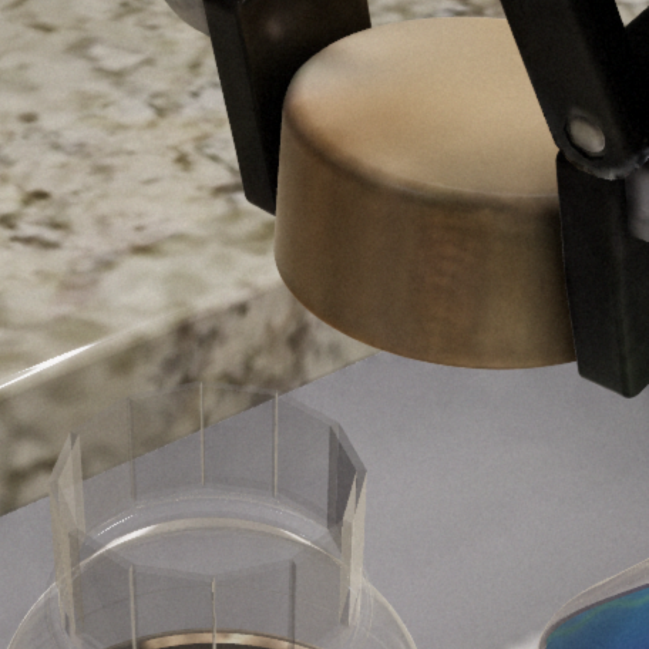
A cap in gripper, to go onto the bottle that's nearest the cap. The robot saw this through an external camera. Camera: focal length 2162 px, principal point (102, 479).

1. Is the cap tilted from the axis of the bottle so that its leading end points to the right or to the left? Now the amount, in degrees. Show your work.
Leading end at (469, 262)
20 mm back along its center line: (488, 121)
If it were straight, that would be at (480, 124)
The difference has a component of 8.1 px to the right
At about 8.33 px/mm, that's 8.1 / 8.33 = 1.0 mm
Its tail end leans asin(1.0 / 20) = 3° that way, so its leading end points to the left
So: 3 degrees left
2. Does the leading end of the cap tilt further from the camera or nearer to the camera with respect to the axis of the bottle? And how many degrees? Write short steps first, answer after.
Leading end at (469, 262)
20 mm back along its center line: (488, 121)
If it were straight, that would be at (480, 124)
The difference has a component of 3.6 px further from the camera
At about 4.18 px/mm, that's 3.6 / 4.18 = 0.9 mm
Its tail end leans asin(0.9 / 20) = 3° that way, so its leading end points nearer to the camera
So: 3 degrees nearer
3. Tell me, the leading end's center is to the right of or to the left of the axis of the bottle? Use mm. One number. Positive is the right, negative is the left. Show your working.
Leading end at (469, 262), bottle at (206, 475)
Gap along the axis ≈ 34.8 mm
Pushed straight on, it lands at (453, 474)
Its miss has a component of 247.2 px to the right
Scale that way ≈ 7.29 px/mm
Offset = 247.2 / 7.29 = 33.9 mm
So: +33.9
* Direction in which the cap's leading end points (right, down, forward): [-0.01, 0.80, 0.60]
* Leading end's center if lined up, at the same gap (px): (202, 265)
